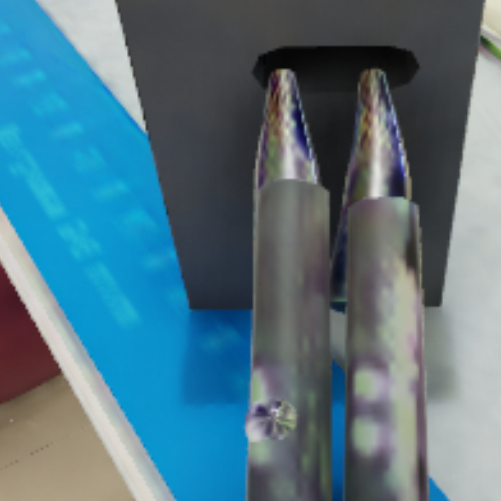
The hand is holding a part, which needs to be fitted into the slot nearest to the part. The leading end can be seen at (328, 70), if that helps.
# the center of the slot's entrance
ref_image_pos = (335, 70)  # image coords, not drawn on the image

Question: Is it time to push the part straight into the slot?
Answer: No. Tilt the part's rear end 18° toward the viewer, pivoting on its leading end. Then slide it straight in.
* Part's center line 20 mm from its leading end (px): (328, 232)
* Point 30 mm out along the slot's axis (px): (339, 255)
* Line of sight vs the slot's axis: 29°
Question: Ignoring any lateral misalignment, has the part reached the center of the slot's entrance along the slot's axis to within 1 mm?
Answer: Yes
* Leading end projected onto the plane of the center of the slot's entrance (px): (327, 66)
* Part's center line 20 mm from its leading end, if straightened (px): (329, 186)
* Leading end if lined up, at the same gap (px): (335, 74)
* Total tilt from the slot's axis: 18°
